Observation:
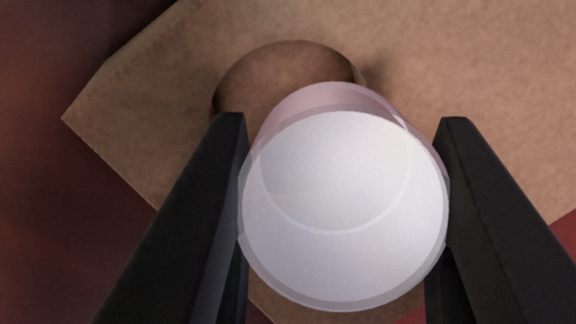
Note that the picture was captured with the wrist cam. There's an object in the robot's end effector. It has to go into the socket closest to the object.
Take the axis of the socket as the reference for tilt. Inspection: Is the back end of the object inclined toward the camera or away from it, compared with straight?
The back end is inclined 13° toward the camera.
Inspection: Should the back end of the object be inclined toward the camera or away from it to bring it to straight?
The back end should be inclined 13° away from the camera.
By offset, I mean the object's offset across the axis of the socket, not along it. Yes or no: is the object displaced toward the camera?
No
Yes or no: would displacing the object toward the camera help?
Yes
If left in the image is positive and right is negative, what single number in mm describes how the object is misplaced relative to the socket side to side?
-4.3 mm
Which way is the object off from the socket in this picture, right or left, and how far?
Right, 4.3 mm
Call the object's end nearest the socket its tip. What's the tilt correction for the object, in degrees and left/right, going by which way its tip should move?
4° left
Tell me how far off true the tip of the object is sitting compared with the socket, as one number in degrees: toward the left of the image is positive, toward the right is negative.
-4°
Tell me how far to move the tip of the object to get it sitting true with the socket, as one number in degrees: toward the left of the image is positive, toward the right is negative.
4°
